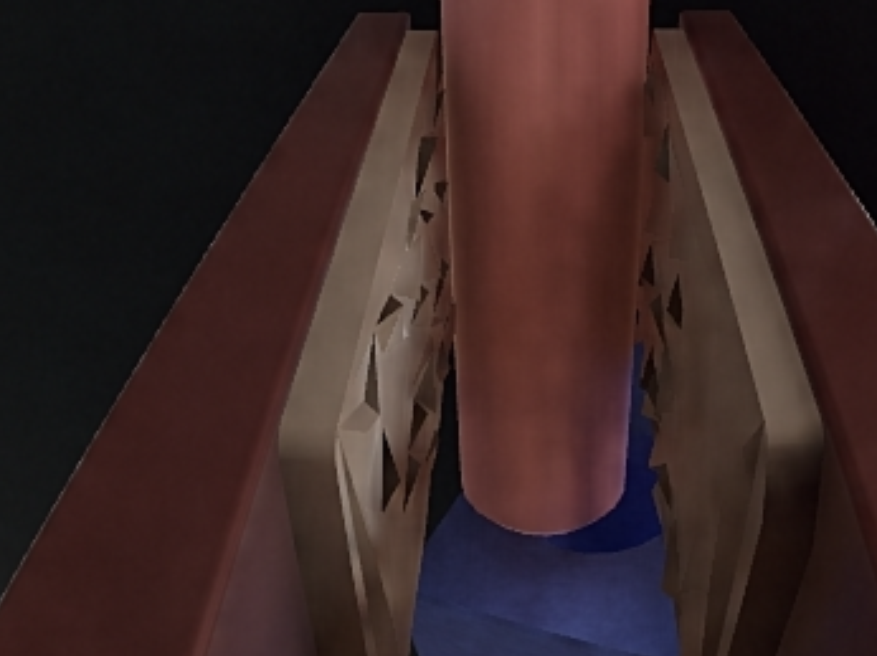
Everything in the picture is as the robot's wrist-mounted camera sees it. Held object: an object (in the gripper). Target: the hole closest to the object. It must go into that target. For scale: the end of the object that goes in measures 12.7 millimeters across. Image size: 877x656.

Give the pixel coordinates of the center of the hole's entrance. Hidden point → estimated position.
(603, 488)
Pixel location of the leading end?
(543, 493)
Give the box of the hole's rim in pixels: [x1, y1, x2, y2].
[517, 429, 690, 553]
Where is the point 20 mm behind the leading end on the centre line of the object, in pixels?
(545, 271)
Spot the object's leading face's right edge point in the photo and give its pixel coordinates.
(623, 488)
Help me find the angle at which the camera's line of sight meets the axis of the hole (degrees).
43°
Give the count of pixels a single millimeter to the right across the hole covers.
12.4
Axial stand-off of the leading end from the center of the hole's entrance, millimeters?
2.7 mm
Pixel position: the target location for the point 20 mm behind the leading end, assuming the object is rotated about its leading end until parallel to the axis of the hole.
(504, 291)
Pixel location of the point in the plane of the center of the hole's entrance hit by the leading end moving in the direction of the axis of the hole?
(547, 515)
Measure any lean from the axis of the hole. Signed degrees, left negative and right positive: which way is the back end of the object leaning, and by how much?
+8°
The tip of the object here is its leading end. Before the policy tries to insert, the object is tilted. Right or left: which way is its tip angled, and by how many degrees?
Left, 8 degrees
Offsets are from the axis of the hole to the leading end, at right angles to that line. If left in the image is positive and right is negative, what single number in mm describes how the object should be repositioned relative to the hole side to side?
-4.8 mm
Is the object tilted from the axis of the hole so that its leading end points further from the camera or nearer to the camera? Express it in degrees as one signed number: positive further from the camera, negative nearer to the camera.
-6
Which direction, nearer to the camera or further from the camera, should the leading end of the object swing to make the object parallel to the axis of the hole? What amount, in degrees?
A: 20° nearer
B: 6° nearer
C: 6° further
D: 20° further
C
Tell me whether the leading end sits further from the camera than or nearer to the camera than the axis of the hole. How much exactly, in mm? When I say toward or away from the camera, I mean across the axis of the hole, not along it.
Nearer, 2.0 mm
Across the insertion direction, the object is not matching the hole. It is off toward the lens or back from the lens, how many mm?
Toward the lens, 2.0 mm.
